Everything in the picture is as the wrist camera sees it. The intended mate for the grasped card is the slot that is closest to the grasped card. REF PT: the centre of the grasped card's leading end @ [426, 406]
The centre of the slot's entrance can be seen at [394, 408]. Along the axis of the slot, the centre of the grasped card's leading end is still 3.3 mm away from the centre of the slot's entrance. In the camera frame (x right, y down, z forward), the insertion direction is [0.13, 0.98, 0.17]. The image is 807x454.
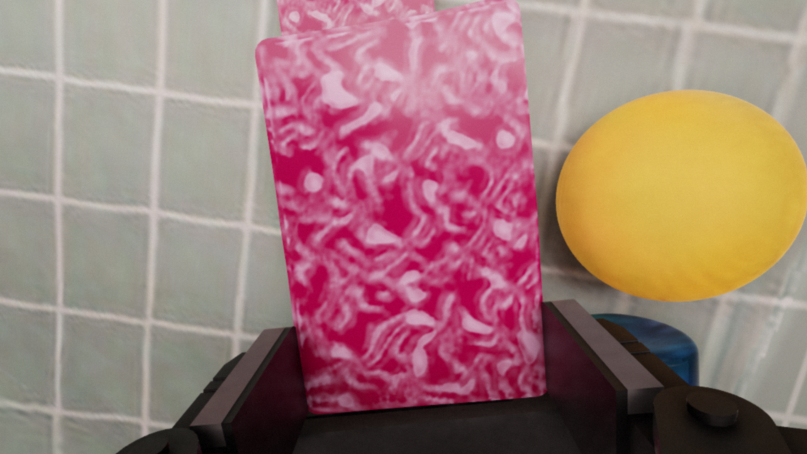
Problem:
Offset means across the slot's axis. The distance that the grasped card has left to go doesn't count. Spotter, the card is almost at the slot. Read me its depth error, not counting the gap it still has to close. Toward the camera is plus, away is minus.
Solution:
+6 mm
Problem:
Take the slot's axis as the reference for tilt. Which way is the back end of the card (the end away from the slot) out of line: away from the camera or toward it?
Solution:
Away from the camera
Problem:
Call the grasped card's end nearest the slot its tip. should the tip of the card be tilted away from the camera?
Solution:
yes
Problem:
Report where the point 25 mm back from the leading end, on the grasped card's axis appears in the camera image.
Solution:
[415, 305]
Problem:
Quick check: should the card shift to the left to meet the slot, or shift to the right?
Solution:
It should shift to the left.
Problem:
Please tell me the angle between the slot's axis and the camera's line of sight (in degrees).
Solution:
58
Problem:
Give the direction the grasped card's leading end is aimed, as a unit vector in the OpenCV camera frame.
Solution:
[0.11, 0.98, 0.14]
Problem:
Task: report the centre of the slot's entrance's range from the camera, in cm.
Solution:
11.5 cm
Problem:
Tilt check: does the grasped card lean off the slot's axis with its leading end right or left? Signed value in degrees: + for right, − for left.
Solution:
-1
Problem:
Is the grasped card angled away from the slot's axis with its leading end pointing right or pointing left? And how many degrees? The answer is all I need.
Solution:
1° left
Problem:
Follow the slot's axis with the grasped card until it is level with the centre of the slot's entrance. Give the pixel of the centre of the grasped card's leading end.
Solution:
[428, 419]
